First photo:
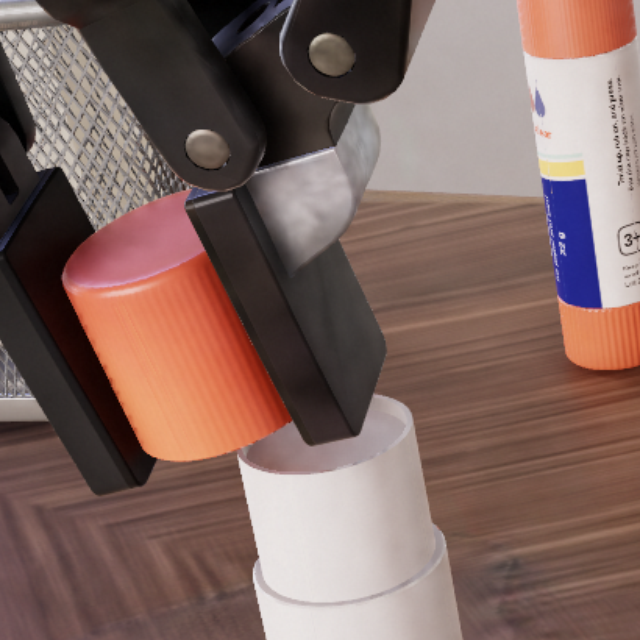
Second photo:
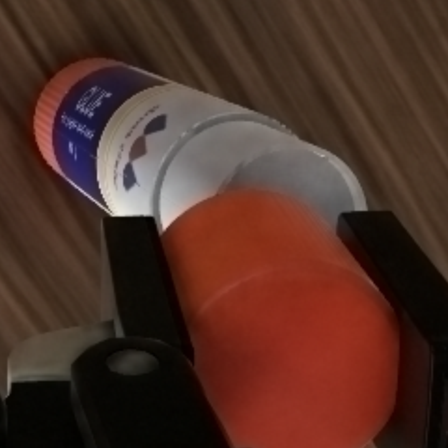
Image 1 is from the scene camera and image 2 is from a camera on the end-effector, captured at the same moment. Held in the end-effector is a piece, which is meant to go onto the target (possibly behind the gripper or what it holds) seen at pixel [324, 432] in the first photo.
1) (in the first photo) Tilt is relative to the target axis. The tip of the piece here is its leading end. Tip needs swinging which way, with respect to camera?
Toward the camera.
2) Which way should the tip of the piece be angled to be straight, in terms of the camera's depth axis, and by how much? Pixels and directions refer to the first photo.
Toward the camera, 2°
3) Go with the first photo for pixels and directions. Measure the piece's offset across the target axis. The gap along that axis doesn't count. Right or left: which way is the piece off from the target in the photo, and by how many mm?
Left, 10.5 mm
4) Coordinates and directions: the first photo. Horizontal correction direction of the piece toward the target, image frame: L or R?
R
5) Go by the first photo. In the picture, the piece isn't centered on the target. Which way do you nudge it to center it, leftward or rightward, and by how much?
Rightward, 10.5 mm
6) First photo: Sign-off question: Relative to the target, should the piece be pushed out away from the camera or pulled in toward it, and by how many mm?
Out away from the camera, 1.4 mm
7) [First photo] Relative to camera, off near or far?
Near
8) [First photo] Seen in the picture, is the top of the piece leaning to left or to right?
left
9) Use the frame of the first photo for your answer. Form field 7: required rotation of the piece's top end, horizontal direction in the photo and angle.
Right, 12°
